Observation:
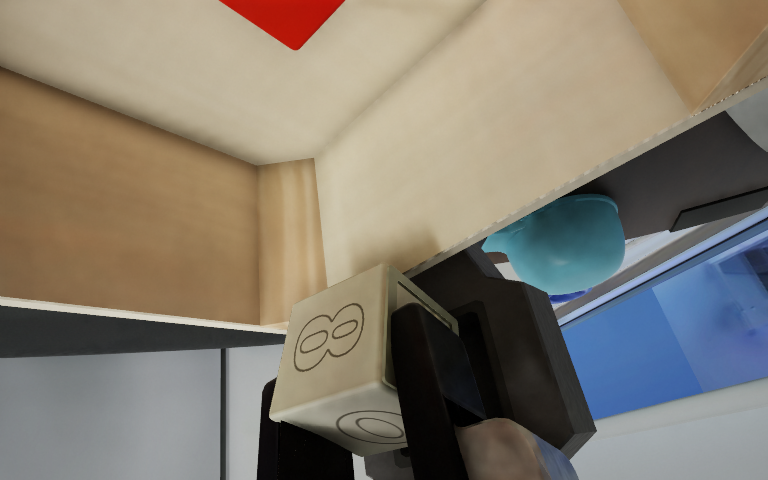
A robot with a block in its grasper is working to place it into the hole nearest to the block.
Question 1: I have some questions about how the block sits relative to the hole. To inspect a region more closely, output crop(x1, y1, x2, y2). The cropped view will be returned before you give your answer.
crop(230, 120, 590, 480)
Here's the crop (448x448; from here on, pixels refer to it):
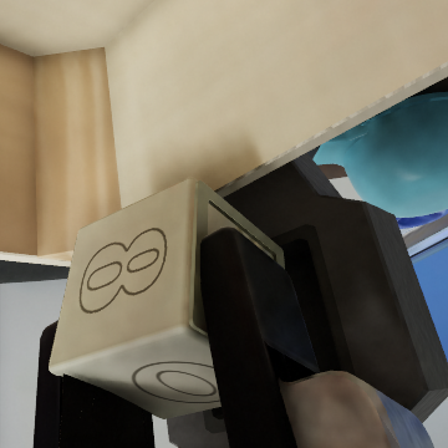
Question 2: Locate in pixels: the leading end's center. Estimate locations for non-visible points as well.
(224, 332)
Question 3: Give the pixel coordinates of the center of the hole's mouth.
(259, 329)
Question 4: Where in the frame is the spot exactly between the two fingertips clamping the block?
(160, 295)
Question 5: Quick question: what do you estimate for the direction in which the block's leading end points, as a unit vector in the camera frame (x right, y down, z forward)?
[0.60, 0.56, 0.57]
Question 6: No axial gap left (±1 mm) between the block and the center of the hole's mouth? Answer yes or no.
No
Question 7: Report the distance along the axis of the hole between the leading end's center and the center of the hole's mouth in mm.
15.3 mm
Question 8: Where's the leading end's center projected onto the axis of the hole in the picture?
(216, 326)
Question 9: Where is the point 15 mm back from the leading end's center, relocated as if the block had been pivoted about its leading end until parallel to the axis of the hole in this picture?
(173, 330)
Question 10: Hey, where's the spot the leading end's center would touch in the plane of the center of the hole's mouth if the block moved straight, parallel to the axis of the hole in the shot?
(266, 334)
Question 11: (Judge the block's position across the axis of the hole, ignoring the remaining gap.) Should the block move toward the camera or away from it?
away
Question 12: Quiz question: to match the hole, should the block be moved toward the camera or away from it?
Away from it
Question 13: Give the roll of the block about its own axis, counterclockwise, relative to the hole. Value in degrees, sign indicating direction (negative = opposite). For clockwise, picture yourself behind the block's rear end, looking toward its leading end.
0.8
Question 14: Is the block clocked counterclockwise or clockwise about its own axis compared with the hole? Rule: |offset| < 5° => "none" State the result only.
none
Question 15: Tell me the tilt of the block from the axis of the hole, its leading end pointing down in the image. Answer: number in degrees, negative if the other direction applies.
19.0
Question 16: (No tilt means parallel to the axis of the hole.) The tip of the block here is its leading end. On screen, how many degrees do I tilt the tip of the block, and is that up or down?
19.0°, up
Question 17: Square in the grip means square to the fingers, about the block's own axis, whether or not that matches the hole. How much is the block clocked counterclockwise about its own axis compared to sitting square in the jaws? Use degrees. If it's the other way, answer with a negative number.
-9.7
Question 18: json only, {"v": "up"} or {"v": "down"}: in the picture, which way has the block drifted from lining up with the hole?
{"v": "down"}
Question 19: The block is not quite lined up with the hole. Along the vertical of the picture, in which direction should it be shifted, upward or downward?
Upward
